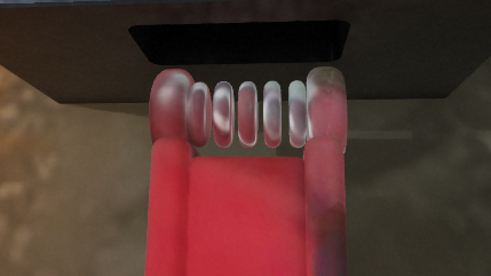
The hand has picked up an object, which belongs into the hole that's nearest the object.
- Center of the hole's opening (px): (240, 45)
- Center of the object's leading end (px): (249, 69)
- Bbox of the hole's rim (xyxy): [124, 19, 352, 65]
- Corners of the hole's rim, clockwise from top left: (124, 25), (352, 19), (339, 61), (152, 65)
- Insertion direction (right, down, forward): [0.01, -0.95, 0.31]
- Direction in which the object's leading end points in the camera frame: [0.01, -0.97, 0.26]
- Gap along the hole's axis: 2.8 mm
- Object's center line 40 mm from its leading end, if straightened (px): (249, 252)
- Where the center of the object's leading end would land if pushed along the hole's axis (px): (249, 58)
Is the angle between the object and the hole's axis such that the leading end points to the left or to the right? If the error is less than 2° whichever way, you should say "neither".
neither
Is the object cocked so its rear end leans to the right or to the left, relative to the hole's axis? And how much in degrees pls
0°
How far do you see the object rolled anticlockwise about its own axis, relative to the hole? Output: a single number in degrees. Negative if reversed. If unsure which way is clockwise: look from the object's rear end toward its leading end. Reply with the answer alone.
1
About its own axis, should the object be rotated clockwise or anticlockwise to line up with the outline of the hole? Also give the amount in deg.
Clockwise, 1°
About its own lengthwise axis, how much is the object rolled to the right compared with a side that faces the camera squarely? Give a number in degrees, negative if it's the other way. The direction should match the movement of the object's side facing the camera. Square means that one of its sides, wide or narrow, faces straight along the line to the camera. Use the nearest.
-5
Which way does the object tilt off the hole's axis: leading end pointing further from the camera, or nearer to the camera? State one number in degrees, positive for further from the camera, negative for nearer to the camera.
-3
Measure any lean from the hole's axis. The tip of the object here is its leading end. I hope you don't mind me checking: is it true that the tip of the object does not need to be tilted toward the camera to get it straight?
Yes
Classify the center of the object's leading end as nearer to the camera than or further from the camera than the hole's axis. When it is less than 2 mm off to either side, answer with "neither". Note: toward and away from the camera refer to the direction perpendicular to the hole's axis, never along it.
Further
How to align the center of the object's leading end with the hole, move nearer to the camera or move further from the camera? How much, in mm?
Nearer, 8.1 mm
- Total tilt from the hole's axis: 3°
